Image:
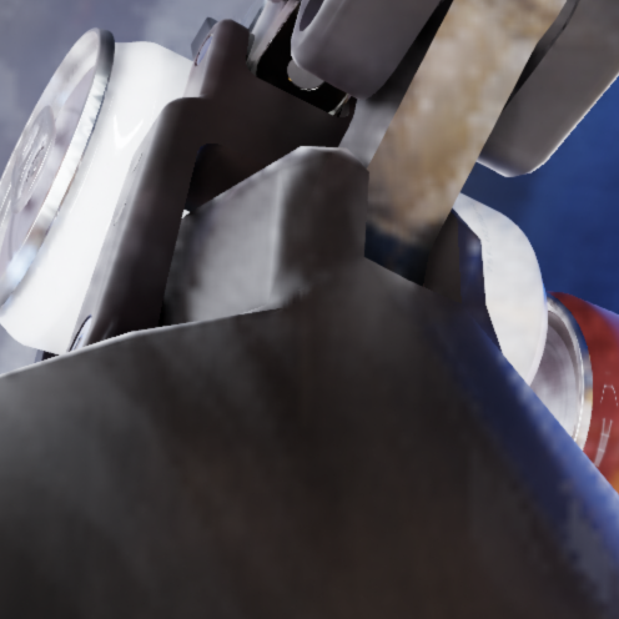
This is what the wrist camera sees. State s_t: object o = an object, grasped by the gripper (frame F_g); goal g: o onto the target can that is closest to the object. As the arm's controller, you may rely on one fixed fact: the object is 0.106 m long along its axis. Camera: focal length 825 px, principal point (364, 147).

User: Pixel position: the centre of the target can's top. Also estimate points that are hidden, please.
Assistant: (492, 402)

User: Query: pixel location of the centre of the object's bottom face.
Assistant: (474, 336)

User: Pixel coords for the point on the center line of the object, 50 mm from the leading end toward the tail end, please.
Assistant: (297, 267)

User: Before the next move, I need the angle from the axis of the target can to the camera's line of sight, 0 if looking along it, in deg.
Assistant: 51.0°

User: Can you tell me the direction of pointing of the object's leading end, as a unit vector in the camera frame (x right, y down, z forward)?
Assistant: [0.79, 0.39, 0.47]

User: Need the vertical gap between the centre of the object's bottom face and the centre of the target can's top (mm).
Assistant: 2.5 mm

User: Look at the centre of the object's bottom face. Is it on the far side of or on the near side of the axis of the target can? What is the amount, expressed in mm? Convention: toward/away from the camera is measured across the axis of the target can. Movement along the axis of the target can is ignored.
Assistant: far side, 10.1 mm

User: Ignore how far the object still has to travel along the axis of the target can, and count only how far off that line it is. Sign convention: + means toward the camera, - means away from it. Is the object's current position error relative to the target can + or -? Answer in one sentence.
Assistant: The error is -.

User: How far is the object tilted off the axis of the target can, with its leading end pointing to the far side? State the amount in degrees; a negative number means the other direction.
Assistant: +3.6

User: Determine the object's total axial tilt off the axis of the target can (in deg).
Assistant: 3.7°
